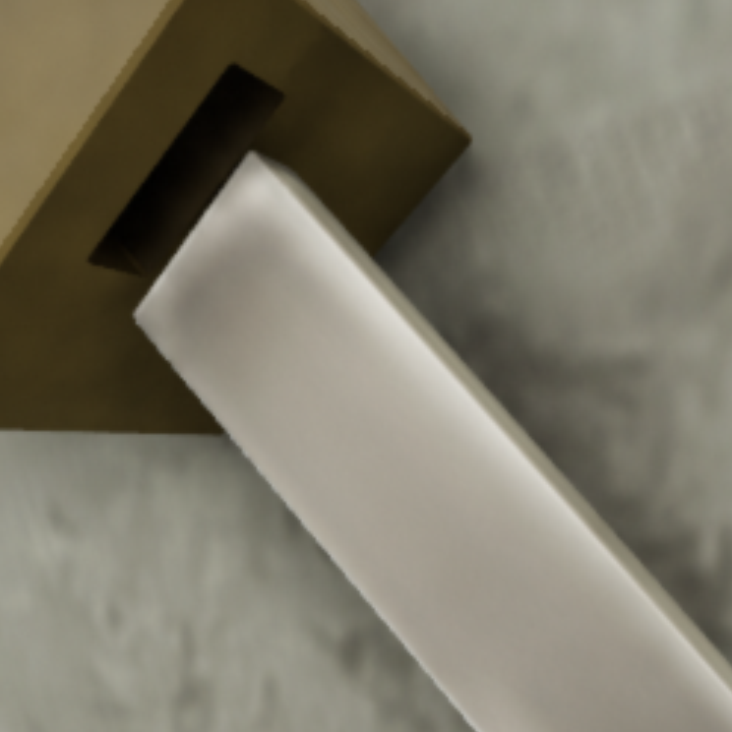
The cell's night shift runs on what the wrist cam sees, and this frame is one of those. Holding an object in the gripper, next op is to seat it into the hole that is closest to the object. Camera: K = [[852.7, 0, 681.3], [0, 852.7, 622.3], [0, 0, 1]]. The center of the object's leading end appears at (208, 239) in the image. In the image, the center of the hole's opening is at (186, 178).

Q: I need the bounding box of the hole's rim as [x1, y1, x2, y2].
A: [84, 60, 287, 278]

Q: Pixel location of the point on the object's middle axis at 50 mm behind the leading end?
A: (575, 666)

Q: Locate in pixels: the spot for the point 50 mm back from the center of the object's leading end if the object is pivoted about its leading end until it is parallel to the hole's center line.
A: (575, 669)

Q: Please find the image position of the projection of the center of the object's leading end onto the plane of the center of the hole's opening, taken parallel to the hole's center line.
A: (193, 222)

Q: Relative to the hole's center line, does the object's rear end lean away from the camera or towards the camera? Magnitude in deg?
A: towards, 4°

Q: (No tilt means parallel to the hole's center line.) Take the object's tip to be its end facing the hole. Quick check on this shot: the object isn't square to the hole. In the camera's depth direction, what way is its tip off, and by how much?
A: Away from the camera, 4°

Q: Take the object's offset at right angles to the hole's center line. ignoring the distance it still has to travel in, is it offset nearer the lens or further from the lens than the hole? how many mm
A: further from the lens, 4.7 mm

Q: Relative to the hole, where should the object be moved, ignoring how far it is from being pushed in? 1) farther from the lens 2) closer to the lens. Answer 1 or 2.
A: 2
